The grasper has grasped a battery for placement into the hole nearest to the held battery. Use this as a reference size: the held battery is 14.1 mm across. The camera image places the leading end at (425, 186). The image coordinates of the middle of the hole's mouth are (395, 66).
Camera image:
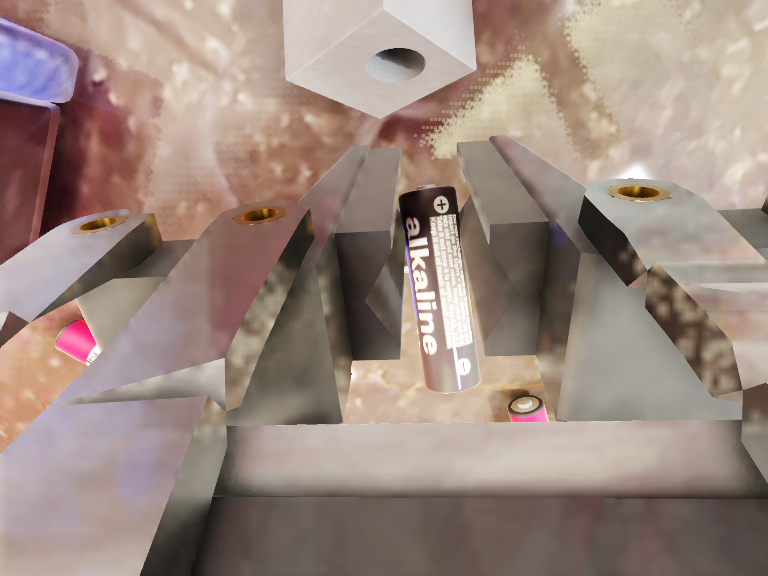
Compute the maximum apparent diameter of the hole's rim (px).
60
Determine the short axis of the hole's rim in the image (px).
34
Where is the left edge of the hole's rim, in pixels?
(366, 69)
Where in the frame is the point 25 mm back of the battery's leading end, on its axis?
(439, 287)
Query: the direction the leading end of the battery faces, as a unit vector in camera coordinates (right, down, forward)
[-0.15, -0.98, -0.09]
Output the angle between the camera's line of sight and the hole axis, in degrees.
59
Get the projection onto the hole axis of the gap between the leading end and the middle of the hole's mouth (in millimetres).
31
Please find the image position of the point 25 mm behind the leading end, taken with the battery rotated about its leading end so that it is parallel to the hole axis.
(431, 288)
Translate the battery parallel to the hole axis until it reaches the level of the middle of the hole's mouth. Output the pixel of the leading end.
(418, 65)
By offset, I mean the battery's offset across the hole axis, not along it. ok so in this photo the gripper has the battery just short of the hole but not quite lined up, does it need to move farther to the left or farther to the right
farther to the left
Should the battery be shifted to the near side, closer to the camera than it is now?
Yes
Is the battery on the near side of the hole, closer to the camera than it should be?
No
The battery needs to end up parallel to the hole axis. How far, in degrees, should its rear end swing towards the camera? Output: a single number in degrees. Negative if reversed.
10
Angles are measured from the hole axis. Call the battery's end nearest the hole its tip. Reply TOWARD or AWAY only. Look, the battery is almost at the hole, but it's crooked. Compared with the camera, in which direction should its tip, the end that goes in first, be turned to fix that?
AWAY
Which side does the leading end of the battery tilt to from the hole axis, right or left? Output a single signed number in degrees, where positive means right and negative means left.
-5
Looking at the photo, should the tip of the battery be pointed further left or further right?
It should be pointed further right.
